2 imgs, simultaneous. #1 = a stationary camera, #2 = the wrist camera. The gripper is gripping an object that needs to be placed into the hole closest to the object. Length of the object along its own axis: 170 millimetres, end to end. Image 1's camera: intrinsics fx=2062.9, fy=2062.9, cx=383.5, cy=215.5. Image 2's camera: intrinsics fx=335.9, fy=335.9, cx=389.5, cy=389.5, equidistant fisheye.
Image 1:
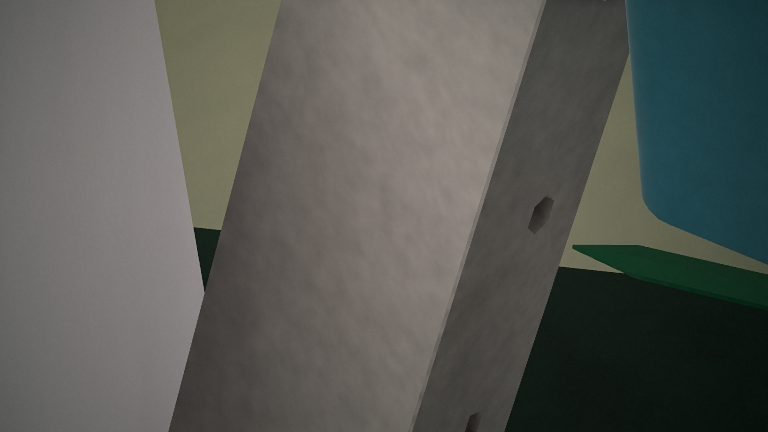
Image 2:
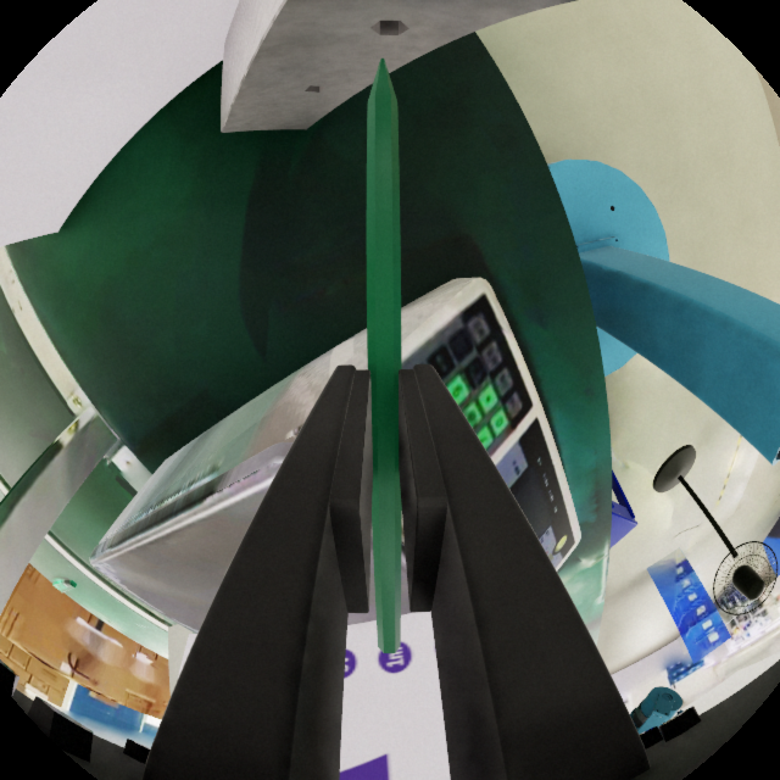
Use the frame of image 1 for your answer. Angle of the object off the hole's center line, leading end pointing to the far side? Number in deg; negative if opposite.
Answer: 15.9
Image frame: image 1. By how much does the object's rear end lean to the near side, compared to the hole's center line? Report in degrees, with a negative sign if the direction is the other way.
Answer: 15.9
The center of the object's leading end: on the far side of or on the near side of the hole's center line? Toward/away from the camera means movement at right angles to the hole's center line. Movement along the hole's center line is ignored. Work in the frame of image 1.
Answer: far side
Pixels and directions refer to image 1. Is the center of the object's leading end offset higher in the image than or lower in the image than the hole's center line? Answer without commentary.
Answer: lower
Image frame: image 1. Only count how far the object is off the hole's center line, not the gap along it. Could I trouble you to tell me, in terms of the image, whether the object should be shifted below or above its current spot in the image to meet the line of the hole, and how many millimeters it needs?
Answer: Above, 3 mm
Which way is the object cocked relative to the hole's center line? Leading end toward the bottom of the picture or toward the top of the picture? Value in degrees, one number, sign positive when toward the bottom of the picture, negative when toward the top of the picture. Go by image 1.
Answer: 10.9
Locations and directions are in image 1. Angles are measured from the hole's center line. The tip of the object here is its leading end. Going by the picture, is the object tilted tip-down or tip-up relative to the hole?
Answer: tip-down
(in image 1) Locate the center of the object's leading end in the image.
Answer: (573, 246)
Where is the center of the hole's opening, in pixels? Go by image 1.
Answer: (541, 214)
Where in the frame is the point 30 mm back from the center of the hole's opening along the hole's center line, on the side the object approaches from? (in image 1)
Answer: (660, 273)
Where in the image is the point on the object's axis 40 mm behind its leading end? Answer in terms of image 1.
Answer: (730, 283)
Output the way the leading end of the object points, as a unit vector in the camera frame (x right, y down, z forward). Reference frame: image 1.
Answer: [-0.72, -0.17, 0.67]
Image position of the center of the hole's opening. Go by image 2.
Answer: (389, 28)
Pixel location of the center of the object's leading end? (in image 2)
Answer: (382, 59)
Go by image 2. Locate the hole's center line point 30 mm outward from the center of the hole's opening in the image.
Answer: (391, 120)
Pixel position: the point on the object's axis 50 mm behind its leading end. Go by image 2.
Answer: (383, 219)
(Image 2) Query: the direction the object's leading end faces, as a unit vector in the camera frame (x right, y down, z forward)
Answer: [-0.01, -0.99, -0.17]
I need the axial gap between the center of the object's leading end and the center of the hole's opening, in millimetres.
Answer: 10 mm
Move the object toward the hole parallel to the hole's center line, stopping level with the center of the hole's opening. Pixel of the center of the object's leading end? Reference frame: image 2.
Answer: (382, 32)
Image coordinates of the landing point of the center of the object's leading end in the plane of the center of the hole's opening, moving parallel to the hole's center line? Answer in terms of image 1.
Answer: (536, 228)
